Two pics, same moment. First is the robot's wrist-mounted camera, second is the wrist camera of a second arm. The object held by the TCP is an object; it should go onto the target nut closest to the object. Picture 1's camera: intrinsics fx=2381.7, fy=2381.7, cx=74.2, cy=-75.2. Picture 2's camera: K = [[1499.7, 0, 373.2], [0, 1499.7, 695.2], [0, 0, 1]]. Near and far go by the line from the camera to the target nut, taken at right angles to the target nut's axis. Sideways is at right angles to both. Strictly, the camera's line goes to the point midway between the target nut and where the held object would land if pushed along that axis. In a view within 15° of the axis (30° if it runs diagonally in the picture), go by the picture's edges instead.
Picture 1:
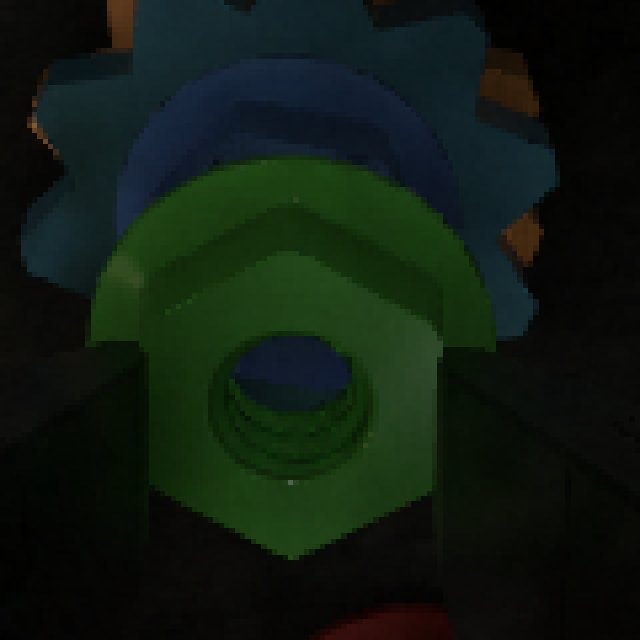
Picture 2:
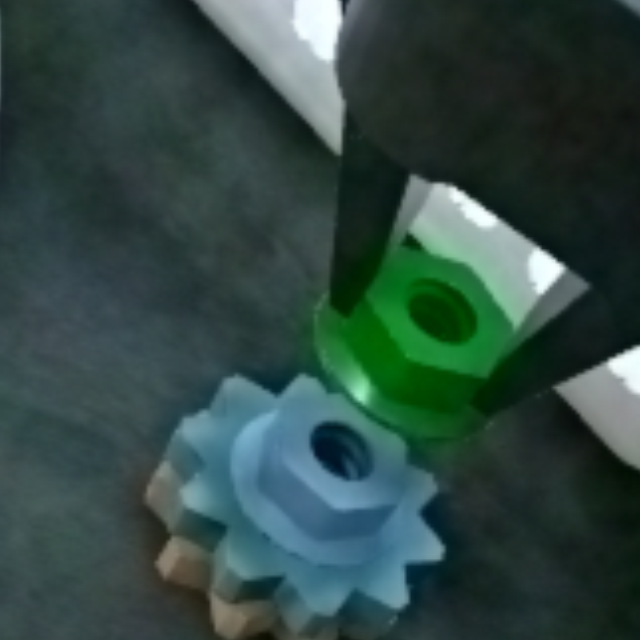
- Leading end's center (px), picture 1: [290, 339]
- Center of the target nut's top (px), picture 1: [287, 267]
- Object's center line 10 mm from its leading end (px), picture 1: [290, 394]
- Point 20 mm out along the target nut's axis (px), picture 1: [288, 359]
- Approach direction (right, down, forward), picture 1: [0.08, -0.25, 0.96]
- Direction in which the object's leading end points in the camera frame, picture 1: [0.09, -0.27, 0.96]
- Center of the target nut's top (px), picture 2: [344, 450]
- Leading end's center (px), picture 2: [408, 359]
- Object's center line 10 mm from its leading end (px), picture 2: [435, 319]
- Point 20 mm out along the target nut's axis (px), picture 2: [394, 378]
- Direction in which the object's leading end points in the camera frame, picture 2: [-0.41, 0.45, 0.79]
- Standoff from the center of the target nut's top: 22.5 mm
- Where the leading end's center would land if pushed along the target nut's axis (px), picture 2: [351, 440]
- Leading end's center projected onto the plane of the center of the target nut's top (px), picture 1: [289, 238]

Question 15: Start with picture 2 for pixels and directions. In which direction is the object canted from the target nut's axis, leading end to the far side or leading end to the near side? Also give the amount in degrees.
1.2° to the far side

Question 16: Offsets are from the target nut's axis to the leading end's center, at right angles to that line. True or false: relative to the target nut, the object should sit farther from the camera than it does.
False
